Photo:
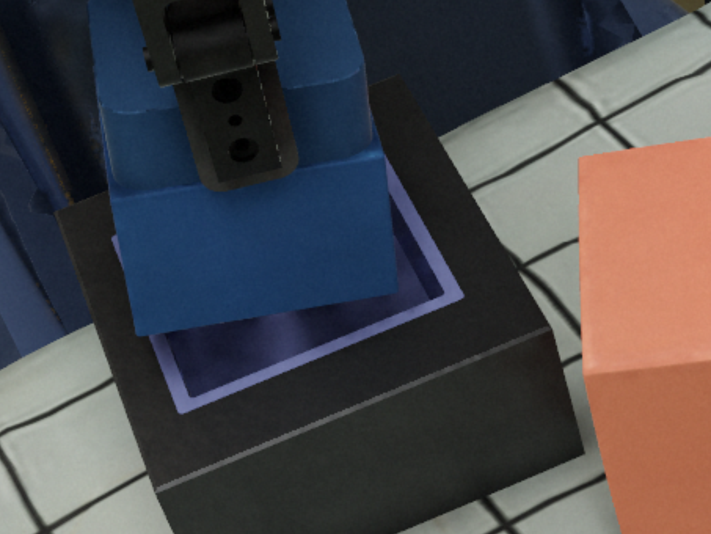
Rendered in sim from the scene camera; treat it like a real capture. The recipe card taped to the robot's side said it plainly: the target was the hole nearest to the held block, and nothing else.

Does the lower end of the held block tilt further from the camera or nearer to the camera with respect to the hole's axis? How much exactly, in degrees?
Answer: nearer, 4°
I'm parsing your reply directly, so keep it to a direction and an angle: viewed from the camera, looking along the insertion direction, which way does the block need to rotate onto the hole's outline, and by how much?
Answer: counterclockwise 8°
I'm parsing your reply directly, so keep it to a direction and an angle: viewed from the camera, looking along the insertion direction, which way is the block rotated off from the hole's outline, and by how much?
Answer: clockwise 8°
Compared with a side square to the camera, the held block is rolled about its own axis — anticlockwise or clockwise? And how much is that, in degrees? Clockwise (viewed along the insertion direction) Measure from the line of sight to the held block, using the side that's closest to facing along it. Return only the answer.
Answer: anticlockwise, 2°
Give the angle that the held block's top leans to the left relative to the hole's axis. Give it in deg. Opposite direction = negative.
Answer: -10
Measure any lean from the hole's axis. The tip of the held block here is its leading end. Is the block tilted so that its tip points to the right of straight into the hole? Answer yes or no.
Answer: no
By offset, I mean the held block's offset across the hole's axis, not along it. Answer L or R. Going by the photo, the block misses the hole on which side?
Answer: L
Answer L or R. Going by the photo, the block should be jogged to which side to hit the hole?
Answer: R
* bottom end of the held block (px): (253, 241)
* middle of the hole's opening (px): (280, 266)
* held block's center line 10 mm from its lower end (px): (248, 207)
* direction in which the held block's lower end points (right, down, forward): [0.07, 0.79, 0.61]
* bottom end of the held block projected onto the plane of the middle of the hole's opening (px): (264, 270)
